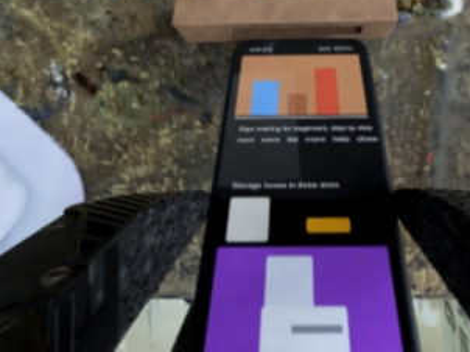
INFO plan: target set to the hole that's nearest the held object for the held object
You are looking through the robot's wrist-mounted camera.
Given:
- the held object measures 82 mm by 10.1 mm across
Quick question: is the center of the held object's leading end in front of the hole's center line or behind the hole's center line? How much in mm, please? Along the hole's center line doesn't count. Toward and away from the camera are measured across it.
0 mm
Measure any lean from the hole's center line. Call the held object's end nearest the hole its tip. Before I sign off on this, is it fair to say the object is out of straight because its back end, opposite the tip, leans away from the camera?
No
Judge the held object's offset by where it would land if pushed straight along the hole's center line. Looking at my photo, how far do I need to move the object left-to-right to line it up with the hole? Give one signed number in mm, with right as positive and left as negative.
-3 mm
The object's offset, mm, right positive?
3 mm
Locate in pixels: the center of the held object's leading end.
[300, 42]
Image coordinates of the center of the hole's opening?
[296, 31]
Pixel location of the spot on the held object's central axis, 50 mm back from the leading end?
[301, 117]
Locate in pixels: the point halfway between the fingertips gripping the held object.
[301, 174]
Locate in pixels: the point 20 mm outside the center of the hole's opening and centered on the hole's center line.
[296, 60]
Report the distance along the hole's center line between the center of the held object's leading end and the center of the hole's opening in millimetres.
7 mm
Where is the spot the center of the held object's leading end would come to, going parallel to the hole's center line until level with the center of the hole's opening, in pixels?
[300, 31]
